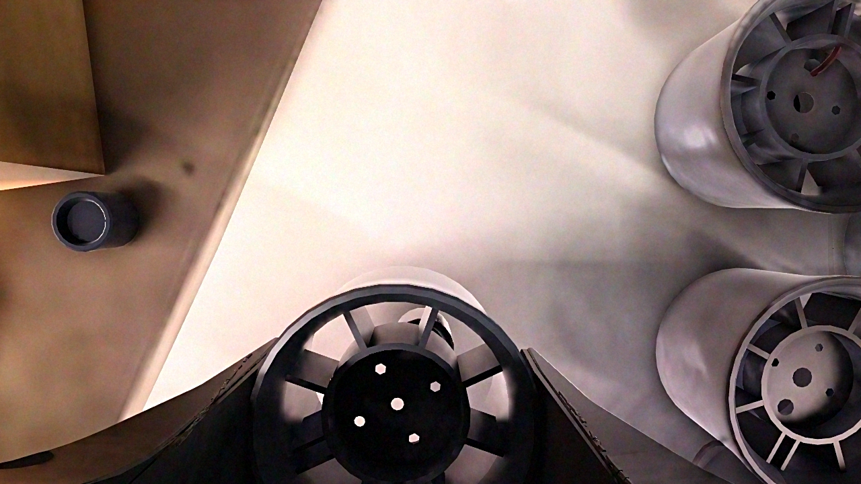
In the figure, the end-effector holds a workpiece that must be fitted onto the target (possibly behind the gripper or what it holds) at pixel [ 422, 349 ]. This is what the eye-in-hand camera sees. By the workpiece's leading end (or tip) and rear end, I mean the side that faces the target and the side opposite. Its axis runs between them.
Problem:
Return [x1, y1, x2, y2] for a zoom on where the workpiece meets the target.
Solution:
[230, 174, 540, 484]
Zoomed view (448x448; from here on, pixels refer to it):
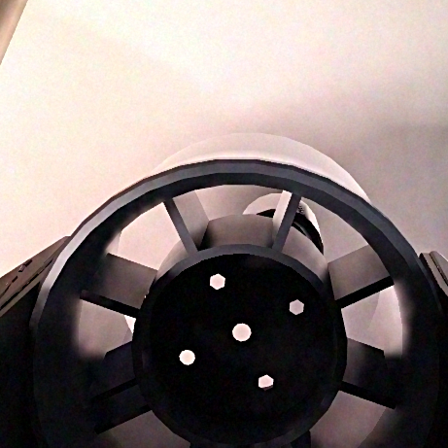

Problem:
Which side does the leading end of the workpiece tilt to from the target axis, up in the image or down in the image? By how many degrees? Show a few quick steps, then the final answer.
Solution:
Leading end at (249, 271)
50 mm back along its center line: (236, 373)
If it were straight, that would be at (238, 366)
The difference has a component of 6.6 px down in the image
At about 7.46 px/mm, that's 6.6 / 7.46 = 0.9 mm
Its rear end leans asin(0.9 / 50) = 1° that way, so its leading end points up in the image
Answer: Up, 1°

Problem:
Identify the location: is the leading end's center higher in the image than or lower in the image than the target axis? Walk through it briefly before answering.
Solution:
Leading end at (249, 271), target at (278, 253)
Gap along the axis ≈ 8.9 mm
Pushed straight on, it lands at (250, 260)
Its miss has a component of 6.3 px down in the image
Scale that way ≈ 5.04 px/mm
Offset = 6.3 / 5.04 = 1.2 mm
Answer: Lower

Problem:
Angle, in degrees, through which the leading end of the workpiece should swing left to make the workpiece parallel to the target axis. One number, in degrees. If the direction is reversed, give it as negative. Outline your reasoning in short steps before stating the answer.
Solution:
Leading end at (249, 271)
50 mm back along its center line: (236, 373)
If it were straight, that would be at (238, 366)
The difference has a component of 2.1 px left
At about 7.62 px/mm, that's 2.1 / 7.62 = 0.3 mm
Its rear end leans asin(0.3 / 50) = 0° that way
Answer: 0

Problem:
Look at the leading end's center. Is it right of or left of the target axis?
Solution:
Left

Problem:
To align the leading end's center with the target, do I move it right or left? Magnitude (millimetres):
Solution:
Right, 5.6 mm
